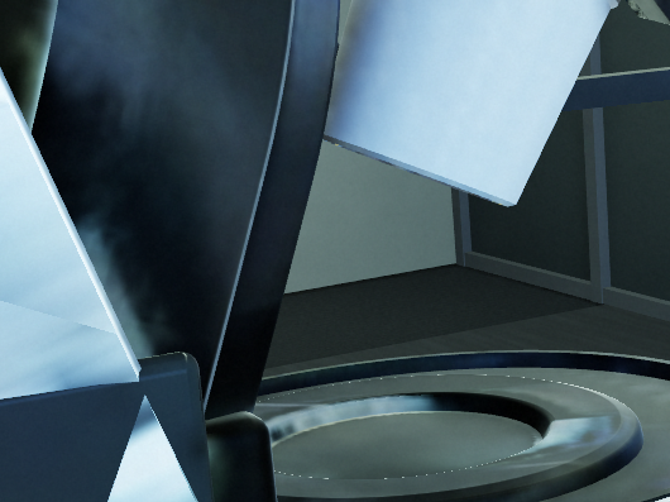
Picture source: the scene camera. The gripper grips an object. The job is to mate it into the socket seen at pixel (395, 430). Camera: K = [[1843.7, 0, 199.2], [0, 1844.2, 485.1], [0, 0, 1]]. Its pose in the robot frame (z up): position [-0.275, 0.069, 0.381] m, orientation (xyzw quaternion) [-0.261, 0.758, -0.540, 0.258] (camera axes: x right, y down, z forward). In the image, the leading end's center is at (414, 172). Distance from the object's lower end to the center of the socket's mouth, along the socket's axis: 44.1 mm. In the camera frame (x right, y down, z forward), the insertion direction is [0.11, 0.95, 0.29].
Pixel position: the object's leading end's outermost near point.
(421, 174)
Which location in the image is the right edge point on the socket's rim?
(551, 418)
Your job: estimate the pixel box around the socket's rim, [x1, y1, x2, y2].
[244, 391, 551, 476]
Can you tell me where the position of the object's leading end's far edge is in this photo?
(407, 171)
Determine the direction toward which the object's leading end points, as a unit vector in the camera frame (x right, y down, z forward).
[-0.34, 0.92, 0.18]
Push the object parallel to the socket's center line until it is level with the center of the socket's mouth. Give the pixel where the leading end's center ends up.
(432, 416)
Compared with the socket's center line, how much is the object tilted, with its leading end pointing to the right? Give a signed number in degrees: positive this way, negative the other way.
-25.2
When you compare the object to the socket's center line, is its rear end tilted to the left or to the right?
right
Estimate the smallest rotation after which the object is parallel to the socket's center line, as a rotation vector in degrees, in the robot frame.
[-21, 15, 0]
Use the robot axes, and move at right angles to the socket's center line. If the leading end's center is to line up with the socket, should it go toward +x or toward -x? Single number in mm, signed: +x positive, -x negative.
1
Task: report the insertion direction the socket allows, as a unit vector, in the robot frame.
[0.00, 0.00, -1.00]
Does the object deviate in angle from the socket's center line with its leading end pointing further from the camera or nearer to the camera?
nearer
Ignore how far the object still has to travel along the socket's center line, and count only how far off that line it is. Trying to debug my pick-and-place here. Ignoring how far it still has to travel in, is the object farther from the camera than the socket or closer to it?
Farther
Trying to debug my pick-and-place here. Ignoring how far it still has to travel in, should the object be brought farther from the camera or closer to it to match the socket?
Closer
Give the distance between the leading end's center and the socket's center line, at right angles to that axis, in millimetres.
10
